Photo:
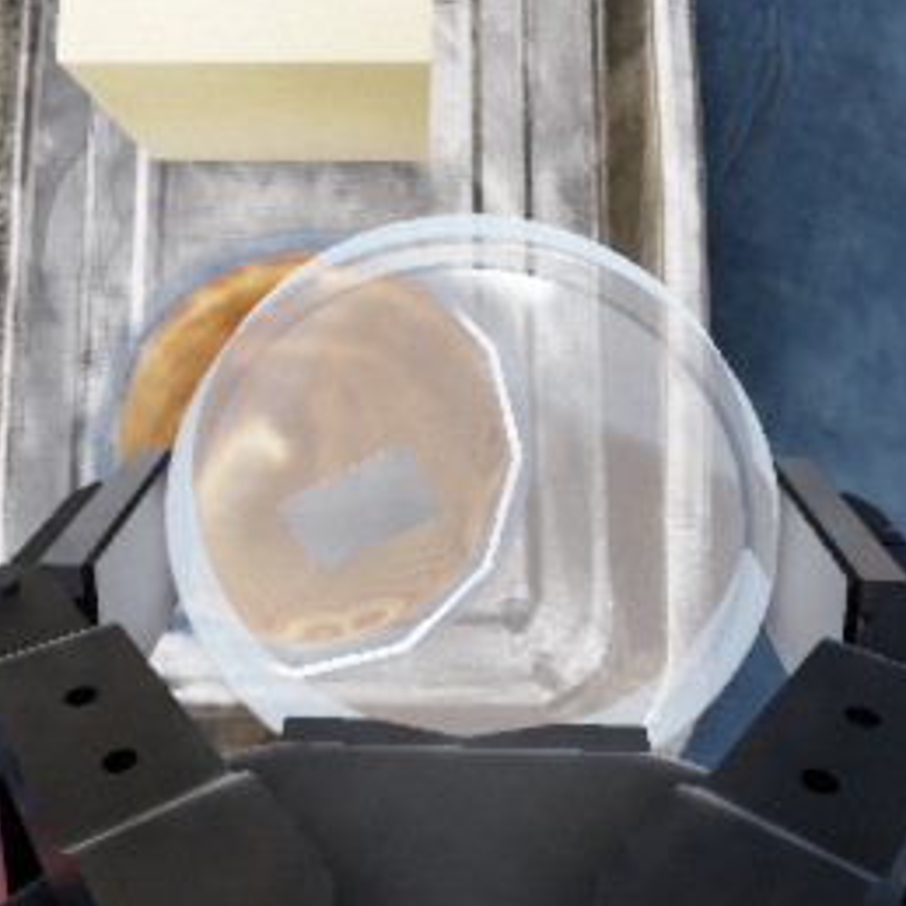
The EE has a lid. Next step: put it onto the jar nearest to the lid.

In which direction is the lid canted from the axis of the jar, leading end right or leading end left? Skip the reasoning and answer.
Right
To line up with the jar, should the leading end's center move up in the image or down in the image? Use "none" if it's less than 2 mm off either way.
Up
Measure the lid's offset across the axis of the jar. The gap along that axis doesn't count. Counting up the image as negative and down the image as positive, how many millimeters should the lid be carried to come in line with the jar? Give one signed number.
-5 mm
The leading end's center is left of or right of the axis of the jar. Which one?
Right
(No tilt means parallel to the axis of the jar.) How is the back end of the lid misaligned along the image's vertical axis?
Tilted down
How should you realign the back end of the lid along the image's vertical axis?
Tilt it up
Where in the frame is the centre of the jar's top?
[305, 450]
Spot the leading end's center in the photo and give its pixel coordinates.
[467, 491]
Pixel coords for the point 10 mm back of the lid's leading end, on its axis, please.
[467, 522]
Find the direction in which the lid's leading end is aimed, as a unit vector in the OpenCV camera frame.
[0.06, -0.21, 0.97]
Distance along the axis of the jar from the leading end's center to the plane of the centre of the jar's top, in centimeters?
Hard to tell when looking along the axis: probably 2.2 to 4.1 cm. A side view would help.
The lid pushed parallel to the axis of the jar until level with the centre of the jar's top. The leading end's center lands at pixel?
[457, 479]
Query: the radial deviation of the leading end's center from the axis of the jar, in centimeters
2.7
